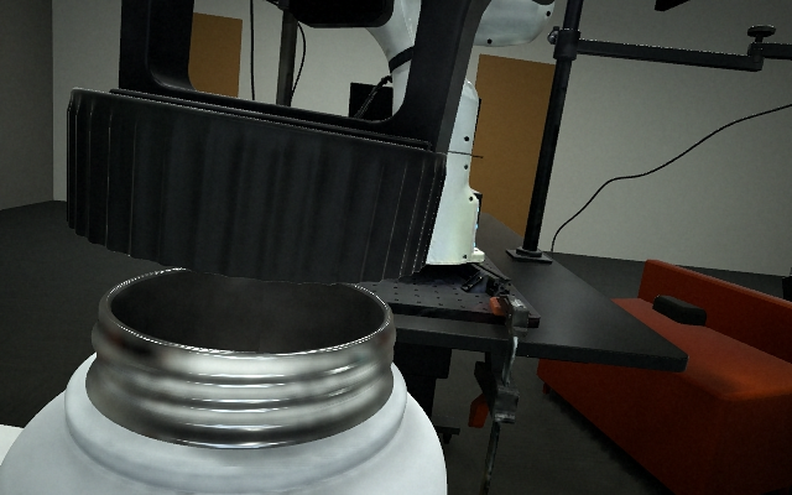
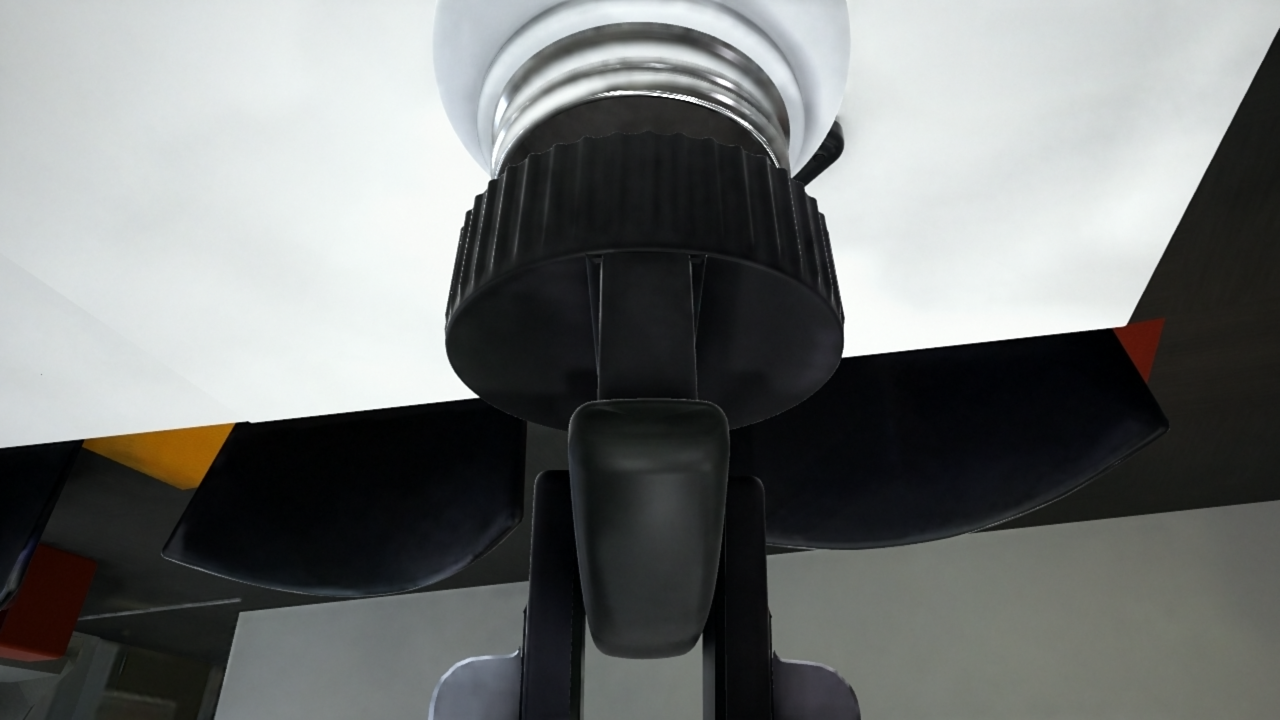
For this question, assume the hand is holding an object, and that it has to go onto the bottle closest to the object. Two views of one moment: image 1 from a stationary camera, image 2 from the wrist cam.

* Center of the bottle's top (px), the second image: [639, 206]
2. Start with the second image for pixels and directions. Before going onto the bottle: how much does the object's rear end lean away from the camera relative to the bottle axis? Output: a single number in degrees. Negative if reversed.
3
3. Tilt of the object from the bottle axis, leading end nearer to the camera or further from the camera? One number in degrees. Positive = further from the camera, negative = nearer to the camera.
-3
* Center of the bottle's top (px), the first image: [257, 298]
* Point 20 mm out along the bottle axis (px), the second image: [638, 289]
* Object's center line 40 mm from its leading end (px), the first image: [288, 29]
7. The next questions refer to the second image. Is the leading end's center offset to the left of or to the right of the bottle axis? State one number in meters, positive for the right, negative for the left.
0.001
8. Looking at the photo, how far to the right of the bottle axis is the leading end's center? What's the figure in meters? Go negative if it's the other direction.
0.001
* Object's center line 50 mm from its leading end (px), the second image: [645, 519]
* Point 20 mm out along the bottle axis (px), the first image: [264, 202]
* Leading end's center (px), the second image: [644, 259]
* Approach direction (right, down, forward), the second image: [0.01, -0.86, 0.51]
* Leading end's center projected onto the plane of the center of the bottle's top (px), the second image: [644, 205]
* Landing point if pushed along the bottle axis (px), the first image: [257, 296]
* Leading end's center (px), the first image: [263, 233]
